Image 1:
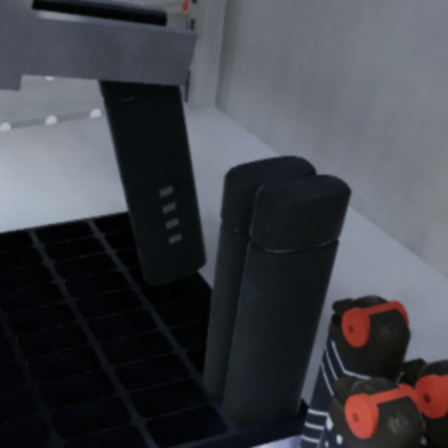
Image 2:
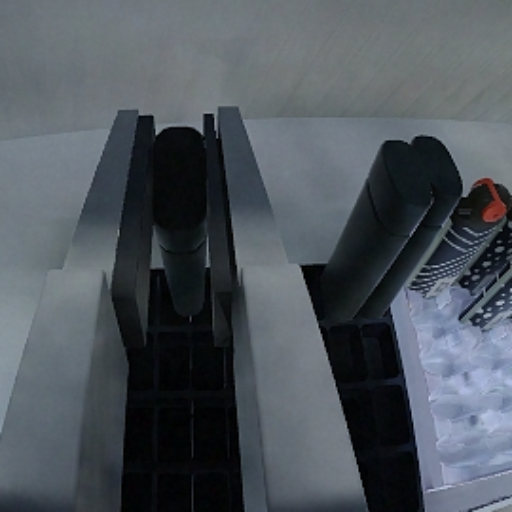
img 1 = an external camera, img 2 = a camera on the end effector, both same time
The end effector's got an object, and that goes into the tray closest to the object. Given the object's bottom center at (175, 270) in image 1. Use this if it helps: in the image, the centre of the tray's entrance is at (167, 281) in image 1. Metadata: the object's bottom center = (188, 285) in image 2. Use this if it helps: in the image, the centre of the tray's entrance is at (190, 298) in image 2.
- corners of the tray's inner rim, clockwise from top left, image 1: (90, 219), (142, 210), (265, 360), (200, 376)
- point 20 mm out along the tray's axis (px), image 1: (171, 230)
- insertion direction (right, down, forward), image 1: [-0.02, 0.78, 0.63]
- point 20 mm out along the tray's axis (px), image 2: (187, 268)
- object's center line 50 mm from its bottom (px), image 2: (183, 233)
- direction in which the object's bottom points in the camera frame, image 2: [-0.01, 0.33, 0.94]
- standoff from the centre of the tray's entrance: 3.5 mm
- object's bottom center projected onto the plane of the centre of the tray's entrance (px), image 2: (188, 290)
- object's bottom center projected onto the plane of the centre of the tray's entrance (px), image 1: (175, 279)
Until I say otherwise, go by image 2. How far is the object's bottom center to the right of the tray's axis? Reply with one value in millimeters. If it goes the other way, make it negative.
-0.4
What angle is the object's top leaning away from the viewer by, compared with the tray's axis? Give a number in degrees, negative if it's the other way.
-14
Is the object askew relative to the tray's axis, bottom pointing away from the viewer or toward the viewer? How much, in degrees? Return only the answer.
away, 14°
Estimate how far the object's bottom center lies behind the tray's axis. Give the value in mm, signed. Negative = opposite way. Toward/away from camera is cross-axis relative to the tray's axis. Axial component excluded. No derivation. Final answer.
3.1
